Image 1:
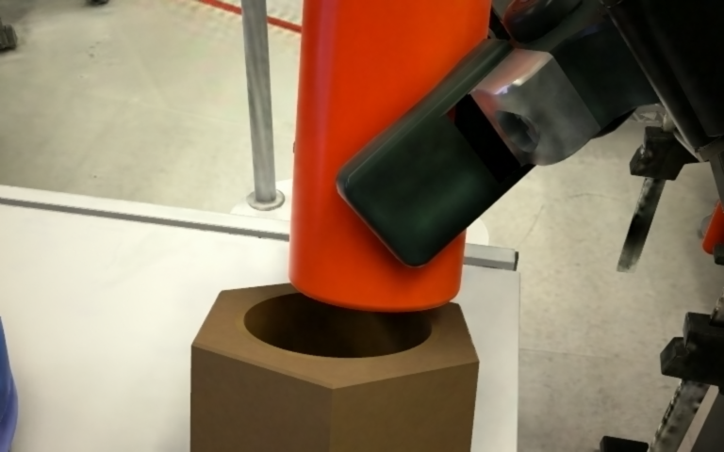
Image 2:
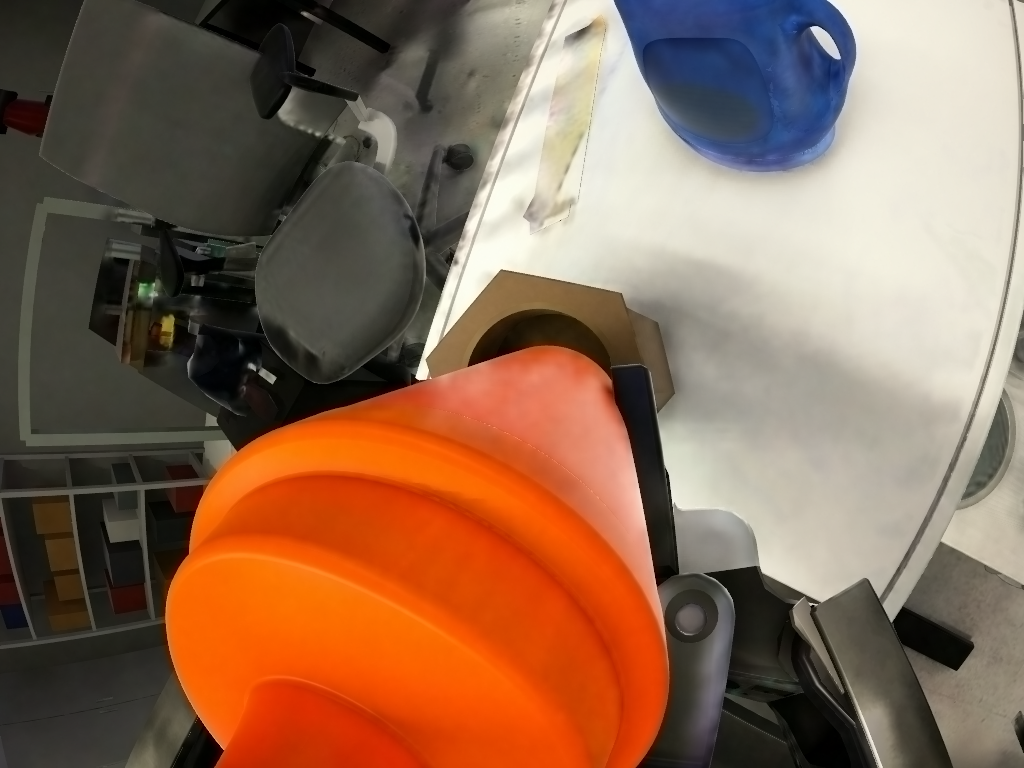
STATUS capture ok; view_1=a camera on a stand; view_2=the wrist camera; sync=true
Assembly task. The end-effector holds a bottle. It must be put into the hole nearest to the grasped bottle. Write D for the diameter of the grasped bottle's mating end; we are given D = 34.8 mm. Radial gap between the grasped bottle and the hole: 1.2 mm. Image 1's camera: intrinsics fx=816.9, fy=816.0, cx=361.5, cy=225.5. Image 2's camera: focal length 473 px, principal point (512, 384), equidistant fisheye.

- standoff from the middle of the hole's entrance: 6.5 mm
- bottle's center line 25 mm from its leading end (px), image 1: (383, 163)
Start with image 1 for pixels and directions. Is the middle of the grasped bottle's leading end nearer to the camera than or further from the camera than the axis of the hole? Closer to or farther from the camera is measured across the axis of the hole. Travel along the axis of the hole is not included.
further
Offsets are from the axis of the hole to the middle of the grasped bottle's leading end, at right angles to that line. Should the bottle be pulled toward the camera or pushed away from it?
pulled
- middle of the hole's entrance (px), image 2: (538, 385)
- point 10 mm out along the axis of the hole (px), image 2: (533, 390)
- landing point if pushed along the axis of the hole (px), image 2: (551, 415)
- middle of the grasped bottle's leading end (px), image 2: (548, 420)
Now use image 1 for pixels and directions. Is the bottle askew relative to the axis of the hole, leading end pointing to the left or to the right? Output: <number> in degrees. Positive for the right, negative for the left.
-1
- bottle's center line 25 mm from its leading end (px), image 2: (532, 447)
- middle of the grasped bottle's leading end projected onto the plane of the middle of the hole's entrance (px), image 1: (371, 315)
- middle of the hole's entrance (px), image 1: (338, 320)
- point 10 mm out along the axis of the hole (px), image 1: (340, 272)
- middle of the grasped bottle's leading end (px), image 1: (373, 284)
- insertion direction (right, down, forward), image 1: [-0.06, 0.97, 0.24]
